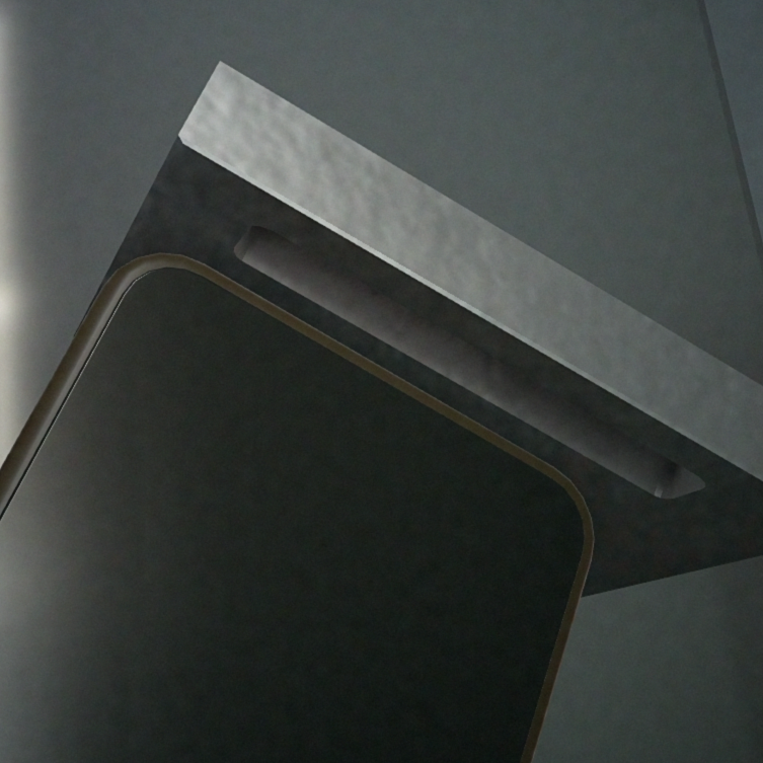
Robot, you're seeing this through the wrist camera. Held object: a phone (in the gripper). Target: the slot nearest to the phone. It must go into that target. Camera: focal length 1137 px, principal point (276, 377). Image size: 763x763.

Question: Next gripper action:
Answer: Move the phone 12.8 mm right and 6.6 mm away from the camera. Then guide it straight in.
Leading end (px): (375, 375)
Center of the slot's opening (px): (473, 370)
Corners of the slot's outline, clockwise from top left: (254, 220), (713, 485), (664, 501), (229, 253)
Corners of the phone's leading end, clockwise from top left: (176, 240), (587, 481), (550, 494), (157, 267)
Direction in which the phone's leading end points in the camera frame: [0.38, -0.82, 0.42]

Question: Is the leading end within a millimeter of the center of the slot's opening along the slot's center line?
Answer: No
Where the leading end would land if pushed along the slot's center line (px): (398, 317)
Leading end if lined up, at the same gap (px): (452, 427)
